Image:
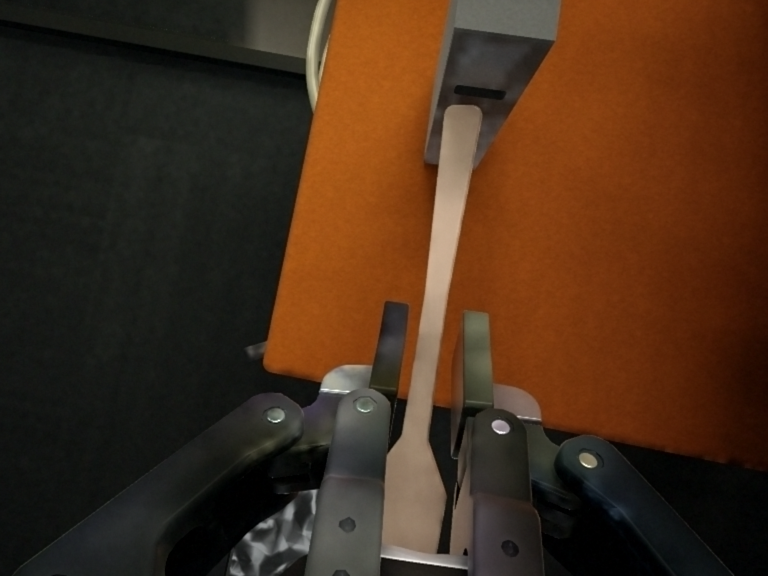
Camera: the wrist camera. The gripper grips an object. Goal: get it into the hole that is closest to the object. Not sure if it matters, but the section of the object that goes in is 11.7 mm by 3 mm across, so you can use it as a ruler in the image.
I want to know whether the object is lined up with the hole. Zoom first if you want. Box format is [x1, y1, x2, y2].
[380, 20, 570, 210]
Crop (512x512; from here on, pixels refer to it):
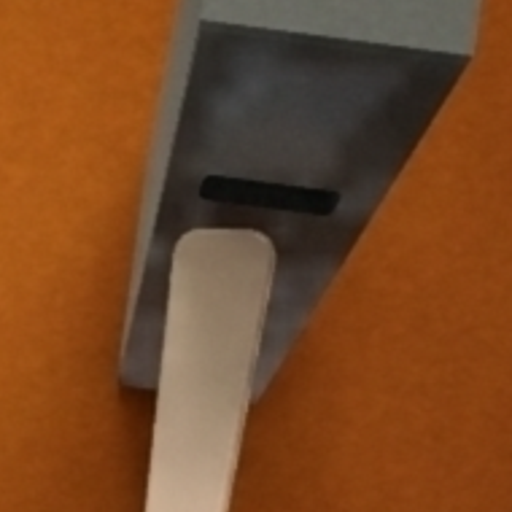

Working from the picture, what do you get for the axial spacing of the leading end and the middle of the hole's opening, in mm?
6 mm

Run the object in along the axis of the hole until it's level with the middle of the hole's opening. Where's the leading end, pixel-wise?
(234, 185)

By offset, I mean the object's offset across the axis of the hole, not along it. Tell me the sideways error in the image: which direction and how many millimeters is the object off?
Left, 4 mm

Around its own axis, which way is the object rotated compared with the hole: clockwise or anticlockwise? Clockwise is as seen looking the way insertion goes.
anticlockwise

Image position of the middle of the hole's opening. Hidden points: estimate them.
(269, 195)

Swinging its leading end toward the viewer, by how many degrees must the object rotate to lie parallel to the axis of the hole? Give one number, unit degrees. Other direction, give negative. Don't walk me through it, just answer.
1

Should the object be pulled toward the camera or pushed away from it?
pushed

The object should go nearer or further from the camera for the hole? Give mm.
Further, 2 mm.

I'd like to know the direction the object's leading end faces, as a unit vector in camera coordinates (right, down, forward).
[0.15, -0.99, 0.05]

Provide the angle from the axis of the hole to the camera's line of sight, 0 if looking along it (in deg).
68°

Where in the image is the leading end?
(227, 232)

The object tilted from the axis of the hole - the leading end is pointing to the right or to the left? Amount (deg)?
right, 1°

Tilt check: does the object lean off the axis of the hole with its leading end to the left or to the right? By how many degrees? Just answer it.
right, 1°

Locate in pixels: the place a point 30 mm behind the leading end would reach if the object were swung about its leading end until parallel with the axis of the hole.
(192, 487)
